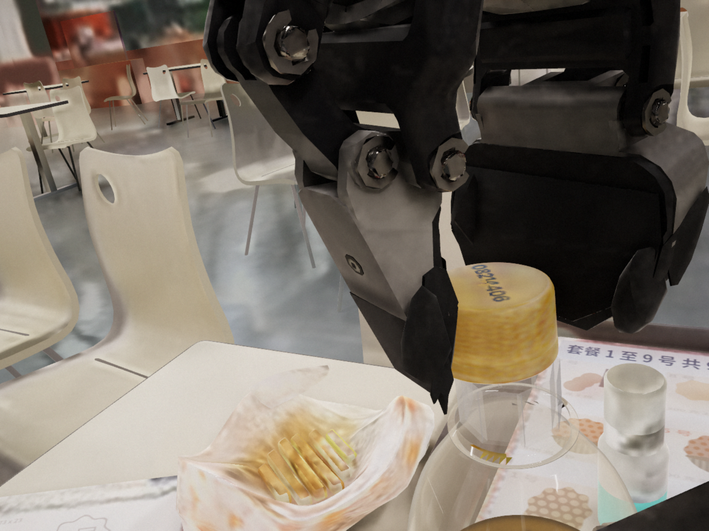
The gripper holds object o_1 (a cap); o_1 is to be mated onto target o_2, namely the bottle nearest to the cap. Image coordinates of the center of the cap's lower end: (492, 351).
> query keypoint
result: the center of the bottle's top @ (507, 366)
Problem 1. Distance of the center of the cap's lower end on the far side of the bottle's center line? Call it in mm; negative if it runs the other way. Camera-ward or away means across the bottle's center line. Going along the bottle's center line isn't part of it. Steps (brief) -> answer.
Leading end at (492, 351), bottle at (507, 366)
Gap along the axis ≈ 1.5 mm
Pushed straight on, it lands at (493, 356)
Its miss has a component of 10.3 px away from the camera
Scale that way ≈ 2.42 px/mm
Offset = 10.3 / 2.42 = 4.3 mm
Final answer: 4.3
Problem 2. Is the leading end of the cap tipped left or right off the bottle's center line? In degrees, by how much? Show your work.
Leading end at (492, 351)
10 mm back along its center line: (489, 312)
If it were straight, that would be at (489, 313)
The difference has a component of 0.0 px left
At about 4.51 px/mm, that's 0.0 / 4.51 = 0.0 mm
Its top leans asin(0.0 / 10) = 0° that way
Final answer: 0 degrees
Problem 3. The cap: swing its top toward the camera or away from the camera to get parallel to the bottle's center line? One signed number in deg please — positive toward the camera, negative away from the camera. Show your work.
If it were straight, the cap would be seen about 58° from end-on
It's seen about 60° from end-on
Its top leans 60 - 58 = 2° away from the camera, so its leading end points toward the camera
Final answer: 2
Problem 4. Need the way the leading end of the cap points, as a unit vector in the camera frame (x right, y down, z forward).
[0.15, 0.93, 0.35]
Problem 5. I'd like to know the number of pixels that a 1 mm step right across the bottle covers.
4.5
